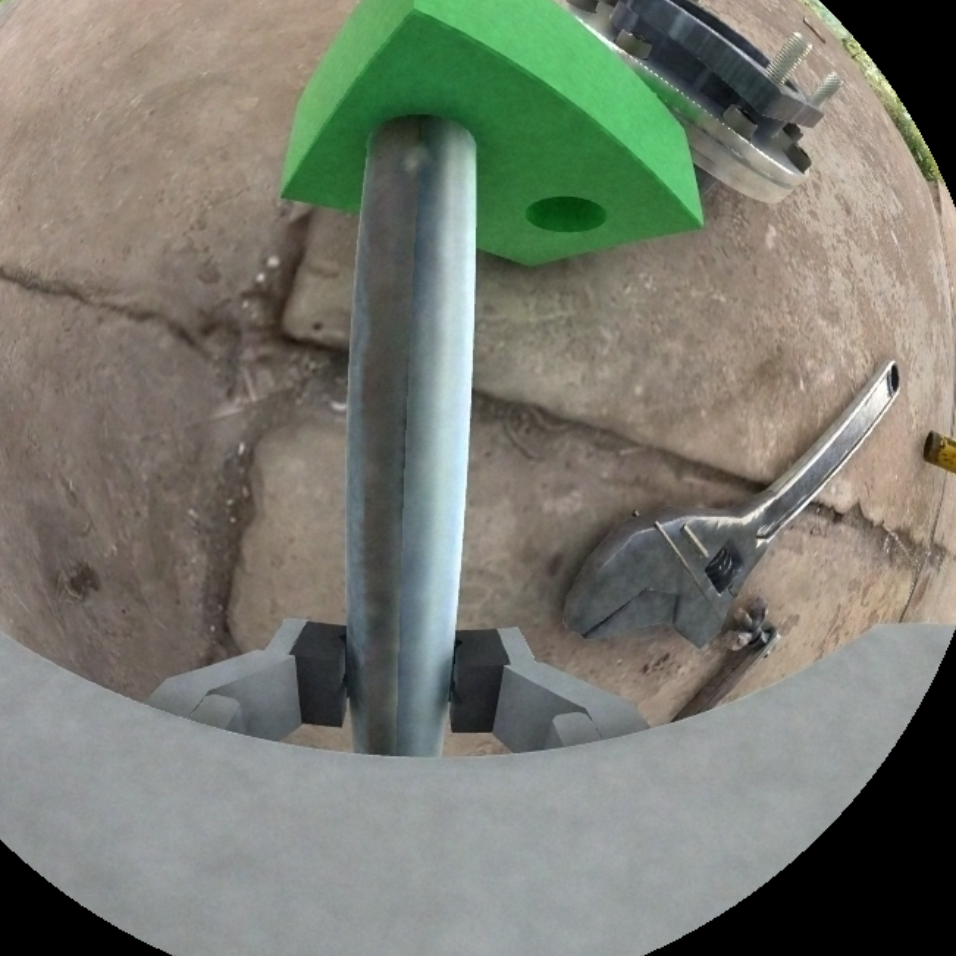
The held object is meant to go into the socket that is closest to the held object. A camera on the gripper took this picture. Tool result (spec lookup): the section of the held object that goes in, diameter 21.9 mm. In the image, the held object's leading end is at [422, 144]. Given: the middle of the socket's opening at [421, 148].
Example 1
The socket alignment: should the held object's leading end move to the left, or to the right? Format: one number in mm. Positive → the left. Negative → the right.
0.0

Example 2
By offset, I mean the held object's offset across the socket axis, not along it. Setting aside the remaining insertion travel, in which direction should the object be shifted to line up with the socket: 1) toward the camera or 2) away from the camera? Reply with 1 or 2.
2

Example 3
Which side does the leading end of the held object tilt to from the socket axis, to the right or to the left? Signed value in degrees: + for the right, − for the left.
-1

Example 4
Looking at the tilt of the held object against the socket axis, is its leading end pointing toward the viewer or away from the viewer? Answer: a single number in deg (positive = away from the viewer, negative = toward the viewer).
1
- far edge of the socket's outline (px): [420, 175]
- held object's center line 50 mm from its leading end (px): [413, 388]
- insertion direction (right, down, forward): [0.05, -1.00, -0.06]
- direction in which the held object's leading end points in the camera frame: [0.04, -1.00, -0.05]

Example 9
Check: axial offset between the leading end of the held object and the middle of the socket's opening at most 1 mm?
yes
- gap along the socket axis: 0.7 mm
